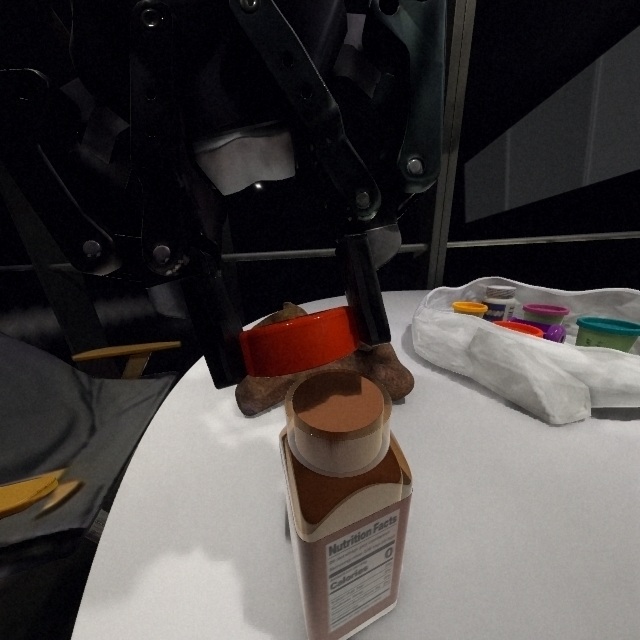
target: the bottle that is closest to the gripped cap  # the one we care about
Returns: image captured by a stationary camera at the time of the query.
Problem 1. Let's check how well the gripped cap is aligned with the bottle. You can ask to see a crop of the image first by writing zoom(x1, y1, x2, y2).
zoom(180, 280, 430, 530)
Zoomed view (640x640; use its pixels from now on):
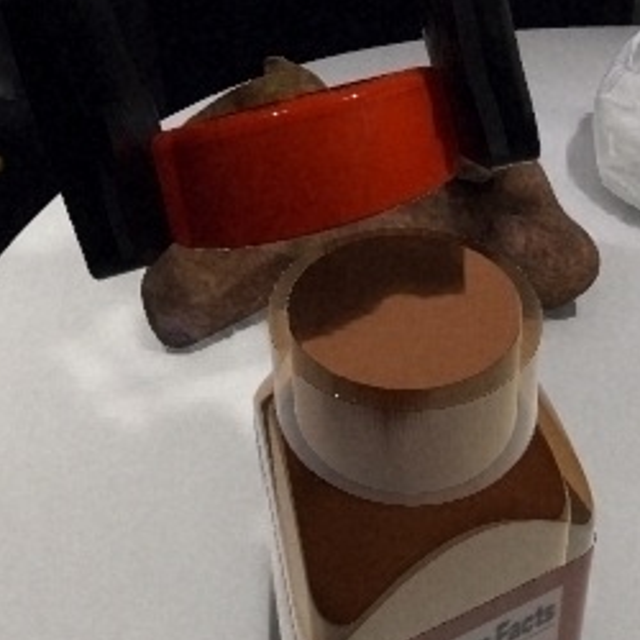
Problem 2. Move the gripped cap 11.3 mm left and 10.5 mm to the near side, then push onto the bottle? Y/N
No. That move goes the wrong way. Swing the gripped cap's tail end 11 deg right and 14 deg to the near side, pivoting on its leading end. Shift the gripped cap 11.3 mm right and 10.5 mm to the near side. Then guide it straight on.
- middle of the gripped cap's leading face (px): (319,192)
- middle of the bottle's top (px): (401,295)
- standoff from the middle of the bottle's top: 11.6 mm
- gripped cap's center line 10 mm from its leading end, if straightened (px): (315,132)
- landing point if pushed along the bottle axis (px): (324,257)
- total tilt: 18 deg
